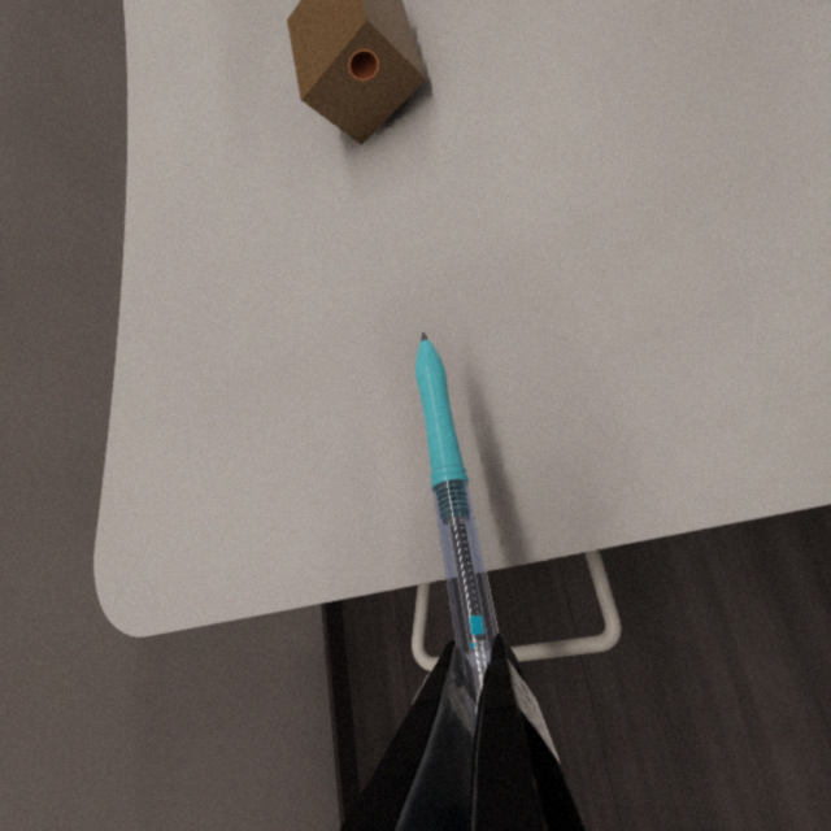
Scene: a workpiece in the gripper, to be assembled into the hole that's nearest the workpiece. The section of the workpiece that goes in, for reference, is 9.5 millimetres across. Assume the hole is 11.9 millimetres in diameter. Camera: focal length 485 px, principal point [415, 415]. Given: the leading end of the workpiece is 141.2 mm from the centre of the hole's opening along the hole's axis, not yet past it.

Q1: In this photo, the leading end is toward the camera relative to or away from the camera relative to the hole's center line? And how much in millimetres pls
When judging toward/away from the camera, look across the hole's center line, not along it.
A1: 9.1 mm toward
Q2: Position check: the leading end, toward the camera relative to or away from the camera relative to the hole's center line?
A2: Toward
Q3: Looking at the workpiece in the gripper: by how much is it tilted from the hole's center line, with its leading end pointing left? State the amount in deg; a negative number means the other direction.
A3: -3
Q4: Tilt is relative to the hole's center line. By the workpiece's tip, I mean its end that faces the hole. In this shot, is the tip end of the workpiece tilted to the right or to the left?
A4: It's tilted to the right.
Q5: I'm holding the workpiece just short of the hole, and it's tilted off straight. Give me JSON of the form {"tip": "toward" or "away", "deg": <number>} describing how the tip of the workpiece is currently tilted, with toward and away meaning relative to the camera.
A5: {"tip": "away", "deg": 11}
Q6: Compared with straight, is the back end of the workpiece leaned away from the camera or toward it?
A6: Toward the camera
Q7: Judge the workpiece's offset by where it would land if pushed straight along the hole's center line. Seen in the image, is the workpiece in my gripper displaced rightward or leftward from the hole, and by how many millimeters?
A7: Leftward, 1.5 mm
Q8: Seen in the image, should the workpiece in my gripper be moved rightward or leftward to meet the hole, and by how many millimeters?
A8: Rightward, 1.5 mm
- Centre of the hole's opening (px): [363, 65]
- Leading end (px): [423, 332]
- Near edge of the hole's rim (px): [360, 51]
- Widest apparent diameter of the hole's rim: 28 px
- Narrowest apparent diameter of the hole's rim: 26 px
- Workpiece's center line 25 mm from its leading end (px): [434, 395]
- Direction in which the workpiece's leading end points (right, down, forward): [-0.13, -0.86, 0.49]
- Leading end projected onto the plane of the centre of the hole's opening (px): [355, 45]
